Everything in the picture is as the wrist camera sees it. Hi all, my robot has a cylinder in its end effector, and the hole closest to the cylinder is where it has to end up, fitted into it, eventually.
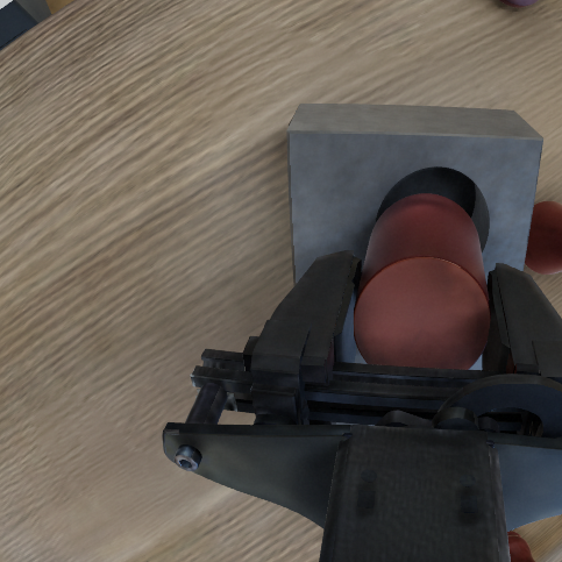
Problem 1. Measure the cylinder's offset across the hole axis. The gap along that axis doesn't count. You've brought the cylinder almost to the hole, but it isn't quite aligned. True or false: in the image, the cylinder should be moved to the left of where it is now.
False
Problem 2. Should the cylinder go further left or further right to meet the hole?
right
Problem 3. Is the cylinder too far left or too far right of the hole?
left
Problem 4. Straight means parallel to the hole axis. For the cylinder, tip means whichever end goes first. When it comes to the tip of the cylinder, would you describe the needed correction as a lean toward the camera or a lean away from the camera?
Toward
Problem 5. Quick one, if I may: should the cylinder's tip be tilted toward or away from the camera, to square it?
Toward
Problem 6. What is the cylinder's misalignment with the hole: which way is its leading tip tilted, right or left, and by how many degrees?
Right, 6 degrees
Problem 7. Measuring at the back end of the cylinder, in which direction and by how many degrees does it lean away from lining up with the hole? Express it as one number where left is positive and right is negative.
+6°
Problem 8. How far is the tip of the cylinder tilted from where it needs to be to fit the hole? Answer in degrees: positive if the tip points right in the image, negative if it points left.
+6°
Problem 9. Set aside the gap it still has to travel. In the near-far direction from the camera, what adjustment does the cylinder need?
Move it nearer the camera.
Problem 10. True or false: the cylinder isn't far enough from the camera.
False
